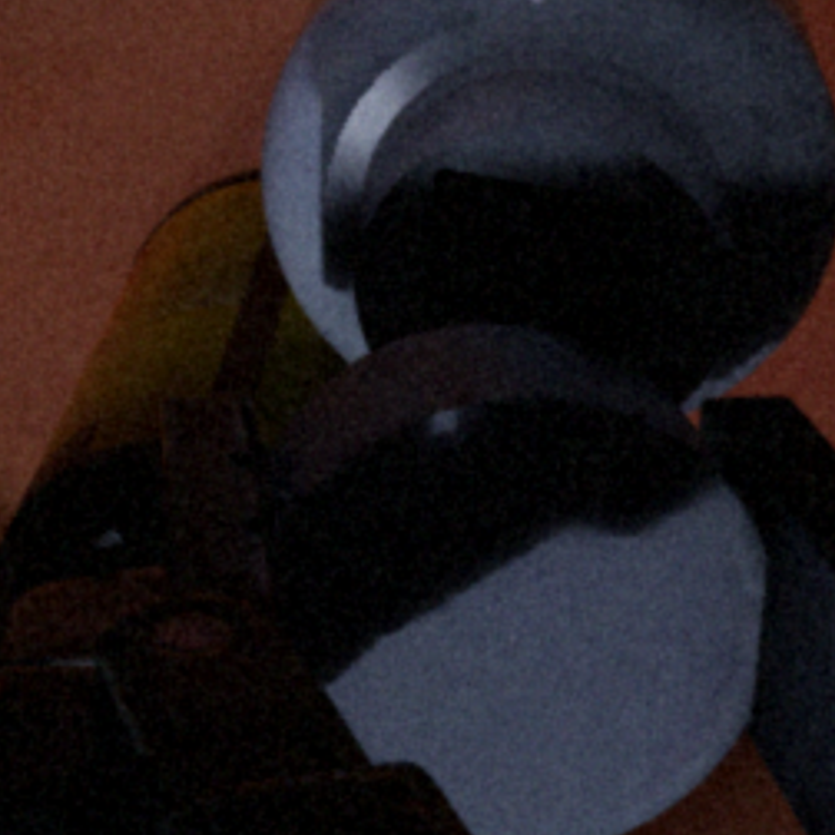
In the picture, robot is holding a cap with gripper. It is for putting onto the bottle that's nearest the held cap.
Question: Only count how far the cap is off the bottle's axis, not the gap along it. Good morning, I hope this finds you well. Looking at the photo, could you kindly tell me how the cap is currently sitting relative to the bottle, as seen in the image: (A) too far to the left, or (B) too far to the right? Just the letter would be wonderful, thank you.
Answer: A
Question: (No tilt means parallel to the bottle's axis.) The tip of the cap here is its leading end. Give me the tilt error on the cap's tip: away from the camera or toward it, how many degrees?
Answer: Away from the camera, 4°
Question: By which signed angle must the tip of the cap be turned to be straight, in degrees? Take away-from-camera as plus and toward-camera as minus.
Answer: -4°
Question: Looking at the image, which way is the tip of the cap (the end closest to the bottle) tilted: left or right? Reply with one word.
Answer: left
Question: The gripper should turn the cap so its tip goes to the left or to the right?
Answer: So the tip goes to the right.
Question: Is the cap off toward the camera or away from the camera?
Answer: away from the camera
